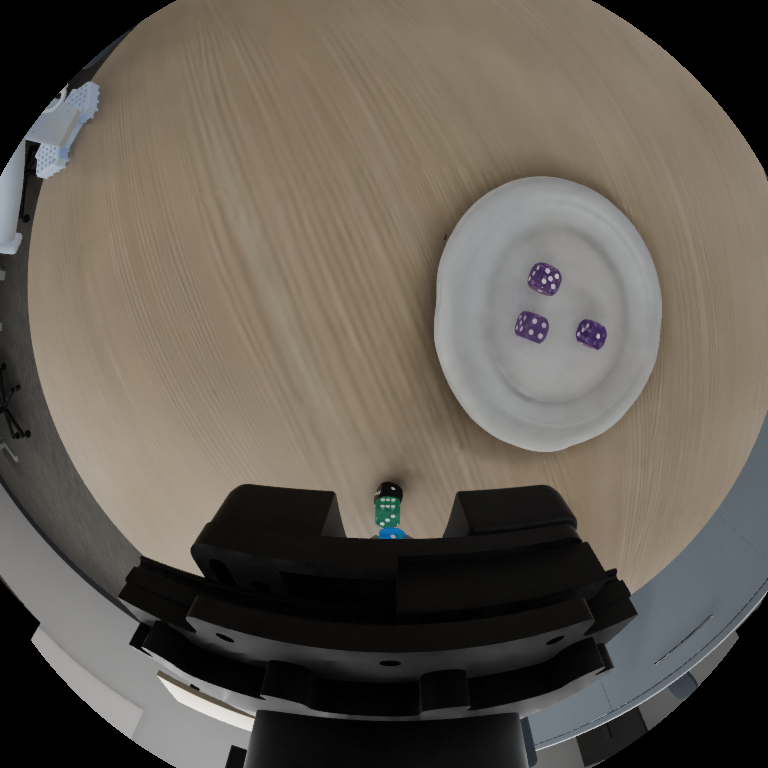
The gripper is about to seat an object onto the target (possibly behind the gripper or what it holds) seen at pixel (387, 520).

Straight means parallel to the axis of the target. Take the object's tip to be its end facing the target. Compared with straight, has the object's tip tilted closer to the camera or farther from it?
Closer to the camera.

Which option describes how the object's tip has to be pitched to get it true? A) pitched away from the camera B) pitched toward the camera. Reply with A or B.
A

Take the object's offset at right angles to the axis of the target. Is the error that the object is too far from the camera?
Yes

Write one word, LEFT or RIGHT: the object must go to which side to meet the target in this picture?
LEFT
